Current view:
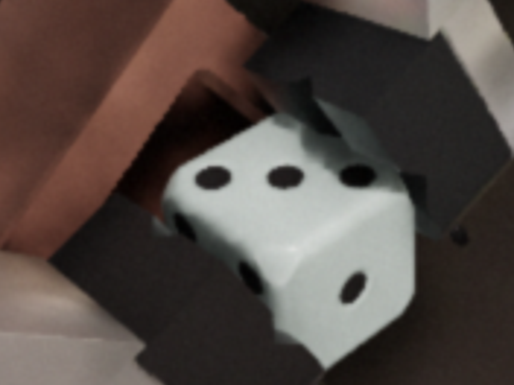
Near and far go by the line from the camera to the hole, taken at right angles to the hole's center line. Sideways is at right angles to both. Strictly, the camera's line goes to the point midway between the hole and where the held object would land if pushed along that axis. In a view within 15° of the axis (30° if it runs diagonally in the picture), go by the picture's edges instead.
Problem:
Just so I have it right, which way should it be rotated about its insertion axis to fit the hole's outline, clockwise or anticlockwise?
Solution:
Anticlockwise

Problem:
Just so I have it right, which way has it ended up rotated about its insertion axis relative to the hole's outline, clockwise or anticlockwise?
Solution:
Clockwise

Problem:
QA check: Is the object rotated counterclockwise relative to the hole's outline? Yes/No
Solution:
No

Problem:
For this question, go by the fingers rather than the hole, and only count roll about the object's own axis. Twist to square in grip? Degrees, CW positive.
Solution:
-23°

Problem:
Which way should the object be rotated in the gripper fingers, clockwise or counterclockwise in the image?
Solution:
Counterclockwise

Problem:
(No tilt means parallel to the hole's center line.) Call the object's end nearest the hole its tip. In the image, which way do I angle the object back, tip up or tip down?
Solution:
Tip down

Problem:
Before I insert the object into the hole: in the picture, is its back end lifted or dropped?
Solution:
Dropped

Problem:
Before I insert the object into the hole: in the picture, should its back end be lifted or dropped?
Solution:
Lifted

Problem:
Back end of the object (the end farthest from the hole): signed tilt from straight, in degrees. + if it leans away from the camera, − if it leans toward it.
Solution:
14°
